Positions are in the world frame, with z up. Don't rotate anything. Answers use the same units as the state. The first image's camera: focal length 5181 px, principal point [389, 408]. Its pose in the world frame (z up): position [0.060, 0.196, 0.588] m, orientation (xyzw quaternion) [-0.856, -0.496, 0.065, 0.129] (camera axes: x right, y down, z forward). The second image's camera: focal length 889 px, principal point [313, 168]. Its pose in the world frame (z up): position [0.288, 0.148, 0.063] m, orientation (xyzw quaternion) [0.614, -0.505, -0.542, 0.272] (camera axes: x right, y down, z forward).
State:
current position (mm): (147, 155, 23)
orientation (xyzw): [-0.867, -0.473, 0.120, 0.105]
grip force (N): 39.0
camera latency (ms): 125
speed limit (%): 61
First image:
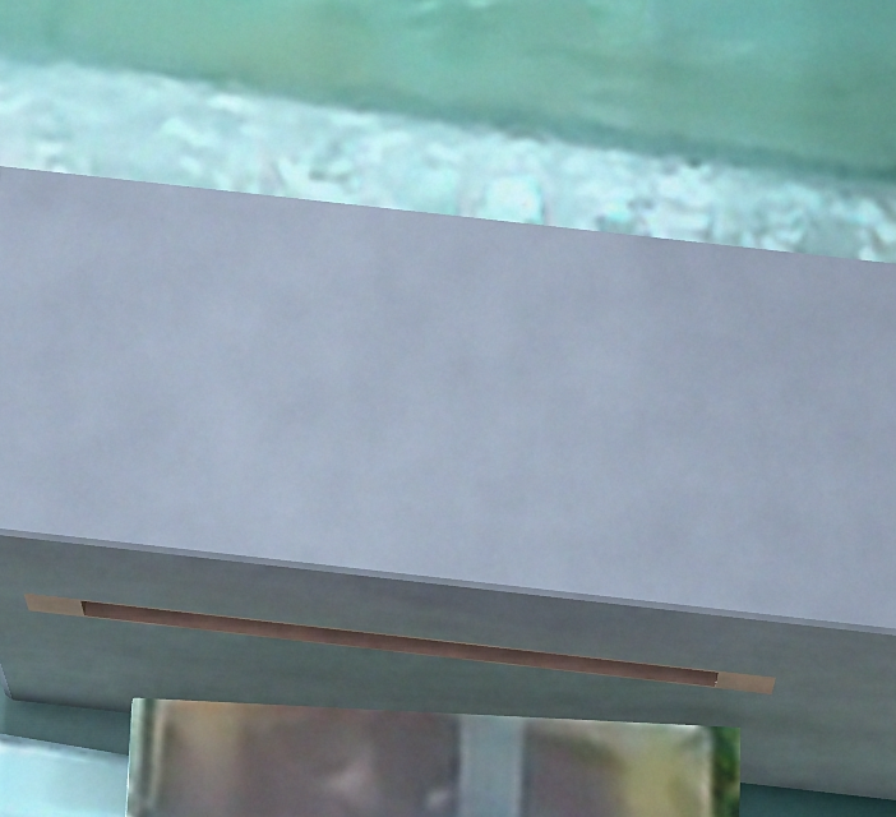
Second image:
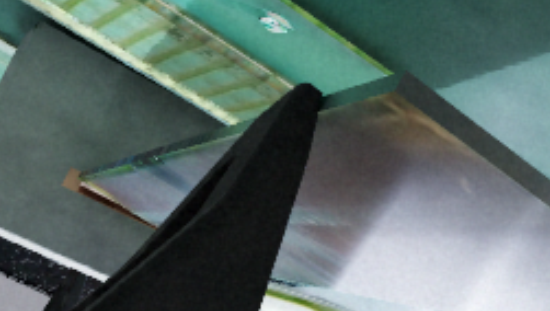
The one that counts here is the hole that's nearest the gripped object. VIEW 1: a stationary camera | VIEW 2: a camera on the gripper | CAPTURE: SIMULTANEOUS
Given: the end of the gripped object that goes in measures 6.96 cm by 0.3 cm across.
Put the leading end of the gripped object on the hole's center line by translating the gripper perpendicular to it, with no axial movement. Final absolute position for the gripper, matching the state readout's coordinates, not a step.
(144, 151, 21)

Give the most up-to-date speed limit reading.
61%

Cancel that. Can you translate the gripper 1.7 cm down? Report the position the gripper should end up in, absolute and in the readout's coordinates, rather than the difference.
(147, 155, 6)
